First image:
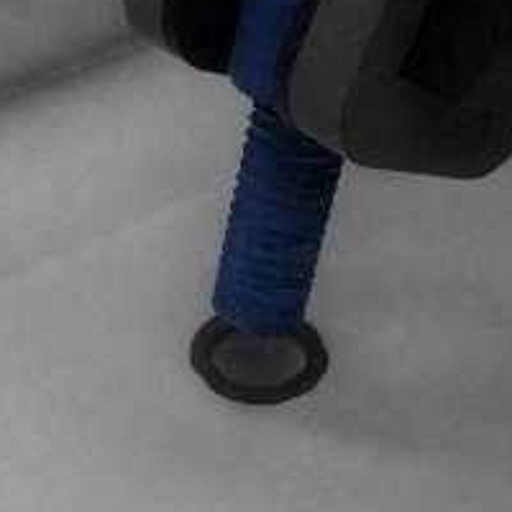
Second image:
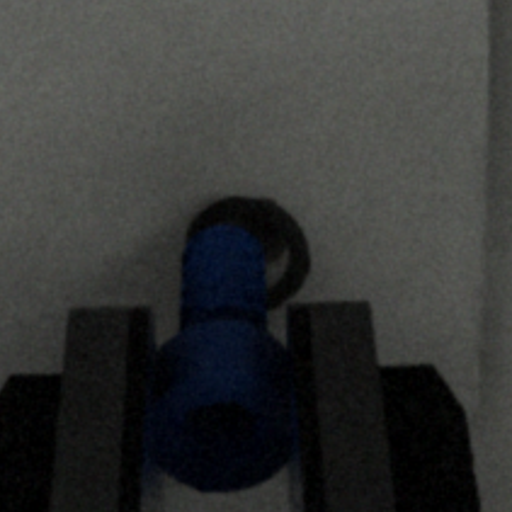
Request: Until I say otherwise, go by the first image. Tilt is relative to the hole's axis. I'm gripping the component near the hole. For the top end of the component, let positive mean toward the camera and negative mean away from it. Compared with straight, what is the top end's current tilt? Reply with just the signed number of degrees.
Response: -12
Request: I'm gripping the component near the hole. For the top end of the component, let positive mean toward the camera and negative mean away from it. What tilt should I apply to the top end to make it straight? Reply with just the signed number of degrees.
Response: 12
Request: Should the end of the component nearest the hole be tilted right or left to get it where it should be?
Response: right
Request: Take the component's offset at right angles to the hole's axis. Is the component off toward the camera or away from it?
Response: toward
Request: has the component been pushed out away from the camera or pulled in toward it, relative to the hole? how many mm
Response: pulled in toward the camera, 3 mm
